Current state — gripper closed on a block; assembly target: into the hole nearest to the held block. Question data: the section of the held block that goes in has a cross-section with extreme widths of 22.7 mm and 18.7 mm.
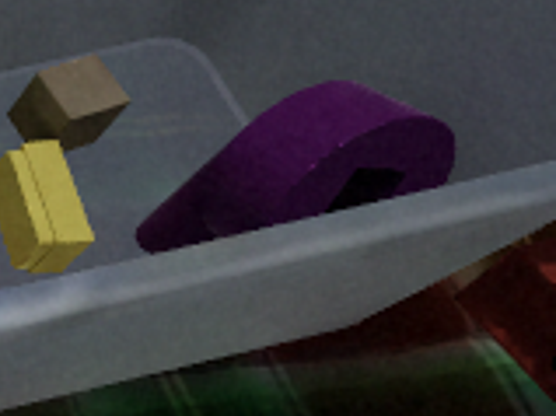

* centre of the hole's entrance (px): (357, 203)
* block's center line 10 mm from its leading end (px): (540, 291)
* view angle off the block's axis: 74°
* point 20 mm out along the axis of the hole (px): (409, 233)
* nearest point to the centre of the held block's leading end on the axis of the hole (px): (502, 286)
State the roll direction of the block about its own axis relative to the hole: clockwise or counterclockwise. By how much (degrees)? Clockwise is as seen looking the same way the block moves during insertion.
15° counterclockwise
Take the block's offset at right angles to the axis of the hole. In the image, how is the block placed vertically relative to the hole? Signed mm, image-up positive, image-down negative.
+6 mm
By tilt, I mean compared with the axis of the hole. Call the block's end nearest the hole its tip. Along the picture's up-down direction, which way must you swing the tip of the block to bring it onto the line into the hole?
Downward
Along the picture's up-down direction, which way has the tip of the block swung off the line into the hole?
Upward
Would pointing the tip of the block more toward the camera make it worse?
Yes
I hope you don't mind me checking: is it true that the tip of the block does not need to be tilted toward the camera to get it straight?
Yes
